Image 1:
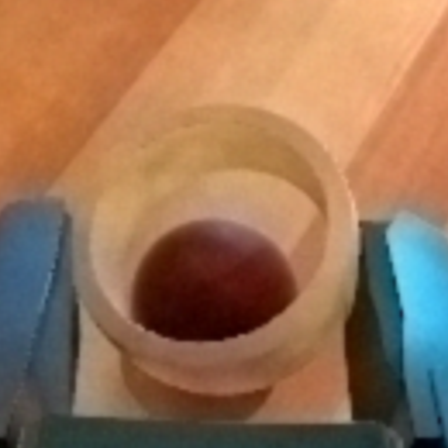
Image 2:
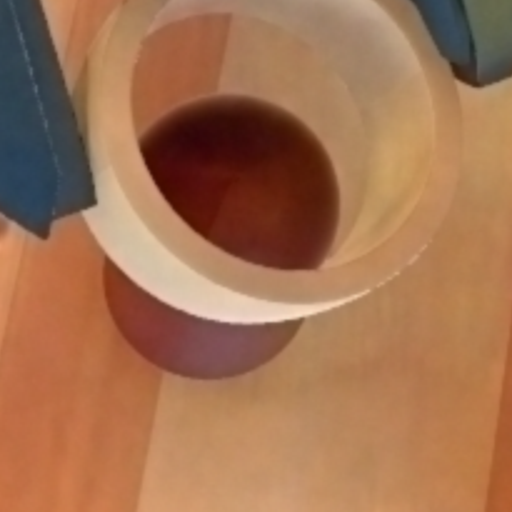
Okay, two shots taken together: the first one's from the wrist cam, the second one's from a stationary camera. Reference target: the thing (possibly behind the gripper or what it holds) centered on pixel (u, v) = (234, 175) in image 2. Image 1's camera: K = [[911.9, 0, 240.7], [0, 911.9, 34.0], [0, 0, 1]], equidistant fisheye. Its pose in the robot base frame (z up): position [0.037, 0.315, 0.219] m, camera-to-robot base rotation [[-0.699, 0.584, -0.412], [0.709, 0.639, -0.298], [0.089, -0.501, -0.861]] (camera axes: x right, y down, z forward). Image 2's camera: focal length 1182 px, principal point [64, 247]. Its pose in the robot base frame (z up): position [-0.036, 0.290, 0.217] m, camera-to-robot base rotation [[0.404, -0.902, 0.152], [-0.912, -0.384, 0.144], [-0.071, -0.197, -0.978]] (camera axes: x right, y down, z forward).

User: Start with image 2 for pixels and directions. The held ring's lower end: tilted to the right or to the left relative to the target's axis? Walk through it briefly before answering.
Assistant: Lower end at [235, 150]
10 mm back along its center line: [268, 125]
If it were straight, that would be at [241, 124]
The difference has a component of 26.0 px to the right
At about 9.31 px/mm, that's 26.0 / 9.31 = 2.8 mm
Its back end leans asin(2.8 / 10) = 16° that way, so its lower end points to the left
Answer: Left

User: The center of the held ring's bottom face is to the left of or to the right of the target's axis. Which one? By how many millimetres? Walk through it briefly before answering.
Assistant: Lower end at [235, 150], target at [234, 175]
Gap along the axis ≈ 9.8 mm
Pushed straight on, it lands at [229, 171]
Its miss has a component of 5.4 px to the left
Scale that way ≈ 8.09 px/mm
Offset = 5.4 / 8.09 = 0.7 mm
Answer: Left, 0.7 mm

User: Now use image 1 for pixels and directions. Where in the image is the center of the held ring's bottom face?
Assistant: [227, 267]

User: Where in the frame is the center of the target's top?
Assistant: [221, 278]

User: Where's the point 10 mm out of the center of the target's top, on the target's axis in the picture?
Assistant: [225, 262]

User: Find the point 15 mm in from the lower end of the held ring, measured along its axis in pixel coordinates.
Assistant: [206, 227]

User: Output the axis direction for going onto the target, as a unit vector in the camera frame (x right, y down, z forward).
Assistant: [-0.09, 0.50, 0.86]

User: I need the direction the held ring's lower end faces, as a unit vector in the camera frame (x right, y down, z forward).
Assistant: [0.18, 0.58, 0.79]

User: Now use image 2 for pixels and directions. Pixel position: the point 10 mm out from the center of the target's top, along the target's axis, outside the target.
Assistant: [240, 153]

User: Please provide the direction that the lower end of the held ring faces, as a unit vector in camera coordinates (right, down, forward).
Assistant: [-0.22, 0.19, 0.96]

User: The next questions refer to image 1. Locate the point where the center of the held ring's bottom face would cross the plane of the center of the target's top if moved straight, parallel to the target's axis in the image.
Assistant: [223, 282]
